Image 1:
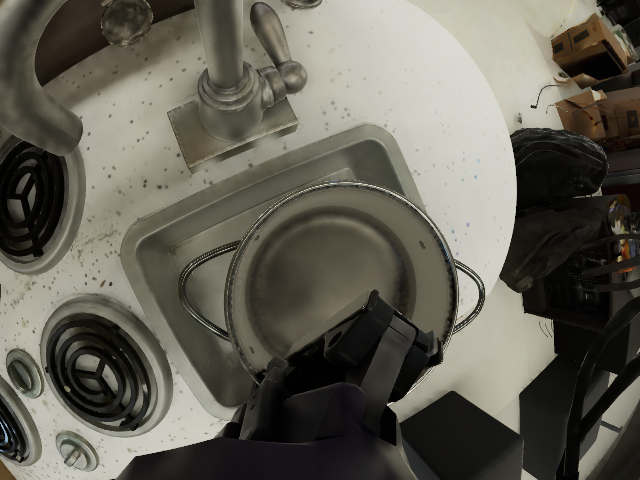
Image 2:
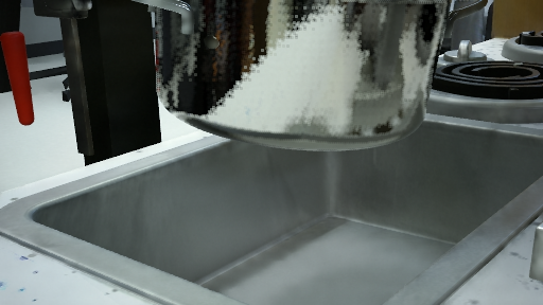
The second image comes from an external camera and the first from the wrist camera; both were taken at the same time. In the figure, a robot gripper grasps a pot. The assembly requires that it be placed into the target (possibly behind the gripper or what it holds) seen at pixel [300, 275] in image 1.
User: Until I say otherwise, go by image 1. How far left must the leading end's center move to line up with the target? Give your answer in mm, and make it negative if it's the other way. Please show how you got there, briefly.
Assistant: Leading end at (330, 292), target at (300, 275)
Gap along the axis ≈ 28.3 mm
Pushed straight in, it lands at (321, 285)
Its miss has a component of 20.2 px right
Scale that way ≈ 1.24 px/mm
Offset = 20.2 / 1.24 = 16.3 mm
Answer: 16.3

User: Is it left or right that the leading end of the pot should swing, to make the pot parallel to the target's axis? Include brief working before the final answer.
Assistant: Leading end at (330, 292)
50 mm back along its center line: (347, 302)
If it were straight, that would be at (355, 309)
The difference has a component of 8.2 px left
At about 1.72 px/mm, that's 8.2 / 1.72 = 4.8 mm
Its tail end leans asin(4.8 / 50) = 6° that way, so its leading end points right
Answer: Left

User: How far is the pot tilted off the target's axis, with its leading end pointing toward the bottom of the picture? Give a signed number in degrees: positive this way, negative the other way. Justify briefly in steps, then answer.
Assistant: Leading end at (330, 292)
50 mm back along its center line: (347, 302)
If it were straight, that would be at (355, 309)
The difference has a component of 7.7 px toward the top of the picture
At about 1.76 px/mm, that's 7.7 / 1.76 = 4.4 mm
Its tail end leans asin(4.4 / 50) = 5° that way, so its leading end points toward the bottom of the picture
Answer: 5

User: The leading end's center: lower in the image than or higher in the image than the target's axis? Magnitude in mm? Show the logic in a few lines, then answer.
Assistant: Leading end at (330, 292), target at (300, 275)
Gap along the axis ≈ 28.3 mm
Pushed straight in, it lands at (321, 285)
Its miss has a component of 11.0 px toward the bottom of the picture
Scale that way ≈ 1.25 px/mm
Offset = 11.0 / 1.25 = 8.8 mm
Answer: 8.8 mm lower
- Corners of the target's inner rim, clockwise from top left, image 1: (130, 245), (379, 134), (443, 294), (224, 412)
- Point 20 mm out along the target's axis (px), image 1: (305, 279)
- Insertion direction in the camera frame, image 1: [-0.24, -0.02, 0.97]
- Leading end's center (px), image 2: (288, 115)
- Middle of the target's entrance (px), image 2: (330, 174)
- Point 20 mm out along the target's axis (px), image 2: (330, 132)
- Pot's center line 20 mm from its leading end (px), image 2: (293, 72)
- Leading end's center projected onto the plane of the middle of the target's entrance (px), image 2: (290, 174)
